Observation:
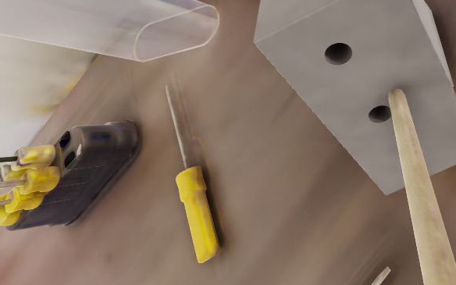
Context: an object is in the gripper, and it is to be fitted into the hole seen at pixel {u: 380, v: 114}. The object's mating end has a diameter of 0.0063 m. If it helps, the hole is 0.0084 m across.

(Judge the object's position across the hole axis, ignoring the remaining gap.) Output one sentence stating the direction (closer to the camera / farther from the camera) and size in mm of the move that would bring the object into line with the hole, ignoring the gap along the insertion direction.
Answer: Move it 9 mm farther from the camera.
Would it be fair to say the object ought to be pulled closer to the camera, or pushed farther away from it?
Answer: pushed
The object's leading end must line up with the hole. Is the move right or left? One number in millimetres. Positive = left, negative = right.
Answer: +7
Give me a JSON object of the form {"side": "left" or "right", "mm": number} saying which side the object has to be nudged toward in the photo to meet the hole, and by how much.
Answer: {"side": "left", "mm": 7}
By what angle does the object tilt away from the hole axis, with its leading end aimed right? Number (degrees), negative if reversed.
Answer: +4
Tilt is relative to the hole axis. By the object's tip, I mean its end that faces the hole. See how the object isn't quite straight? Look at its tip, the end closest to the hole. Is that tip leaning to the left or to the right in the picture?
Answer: Right
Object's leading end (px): (395, 91)
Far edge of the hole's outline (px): (382, 122)
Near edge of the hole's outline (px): (377, 106)
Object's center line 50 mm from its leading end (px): (440, 276)
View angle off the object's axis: 47°
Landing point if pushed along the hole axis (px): (395, 90)
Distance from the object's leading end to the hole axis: 11 mm
